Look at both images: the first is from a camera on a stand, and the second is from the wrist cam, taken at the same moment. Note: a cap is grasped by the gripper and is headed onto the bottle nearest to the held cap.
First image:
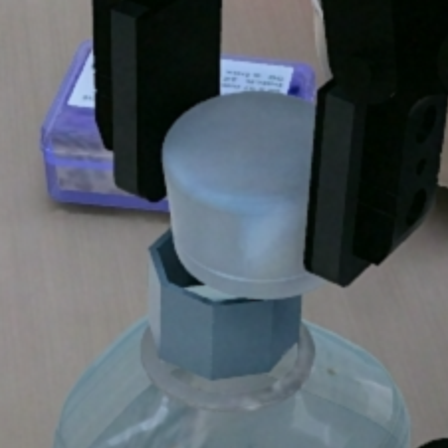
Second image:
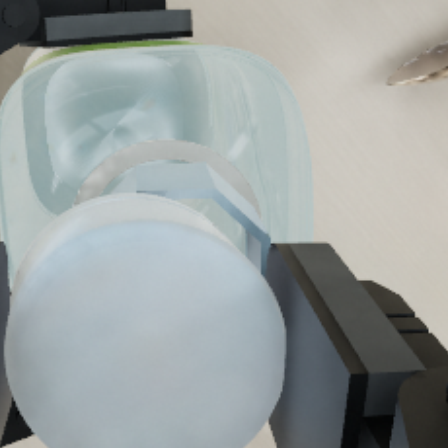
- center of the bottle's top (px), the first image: (226, 257)
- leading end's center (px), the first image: (266, 236)
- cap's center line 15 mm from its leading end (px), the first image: (264, 170)
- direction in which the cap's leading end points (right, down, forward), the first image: [0.00, 0.76, 0.65]
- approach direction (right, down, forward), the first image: [-0.05, 0.81, 0.59]
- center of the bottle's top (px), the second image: (178, 279)
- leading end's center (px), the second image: (131, 312)
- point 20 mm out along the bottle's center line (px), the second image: (186, 339)
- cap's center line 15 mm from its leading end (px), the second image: (131, 350)
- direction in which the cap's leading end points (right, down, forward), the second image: [-0.03, -0.15, 0.99]
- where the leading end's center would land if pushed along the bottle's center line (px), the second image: (131, 295)
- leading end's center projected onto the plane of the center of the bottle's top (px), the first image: (264, 263)

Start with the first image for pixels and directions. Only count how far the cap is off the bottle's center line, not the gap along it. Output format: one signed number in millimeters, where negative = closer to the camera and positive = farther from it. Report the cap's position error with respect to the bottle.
-1.5

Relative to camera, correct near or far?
Far

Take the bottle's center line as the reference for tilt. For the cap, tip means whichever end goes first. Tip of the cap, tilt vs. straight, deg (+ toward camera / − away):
-4.3°

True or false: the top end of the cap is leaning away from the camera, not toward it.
False

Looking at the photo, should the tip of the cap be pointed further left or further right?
It should be pointed further left.

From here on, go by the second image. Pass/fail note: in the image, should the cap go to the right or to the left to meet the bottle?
To the right

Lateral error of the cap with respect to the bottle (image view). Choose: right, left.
Left
